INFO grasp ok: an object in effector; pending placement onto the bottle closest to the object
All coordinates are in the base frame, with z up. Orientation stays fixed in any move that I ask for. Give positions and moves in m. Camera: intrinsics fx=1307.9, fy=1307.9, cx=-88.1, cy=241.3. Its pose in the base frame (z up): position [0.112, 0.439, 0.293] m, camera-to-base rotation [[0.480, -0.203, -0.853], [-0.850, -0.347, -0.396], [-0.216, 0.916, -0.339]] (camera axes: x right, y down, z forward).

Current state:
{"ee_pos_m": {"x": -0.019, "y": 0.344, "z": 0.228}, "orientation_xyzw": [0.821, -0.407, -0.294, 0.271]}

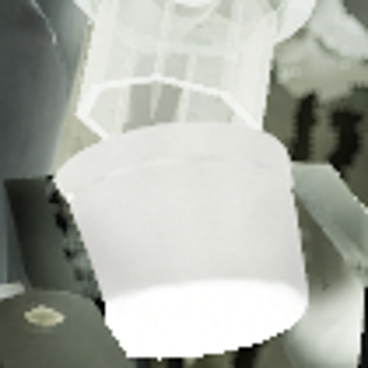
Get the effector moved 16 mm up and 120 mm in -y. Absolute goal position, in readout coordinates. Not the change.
{"x": -0.019, "y": 0.224, "z": 0.244}
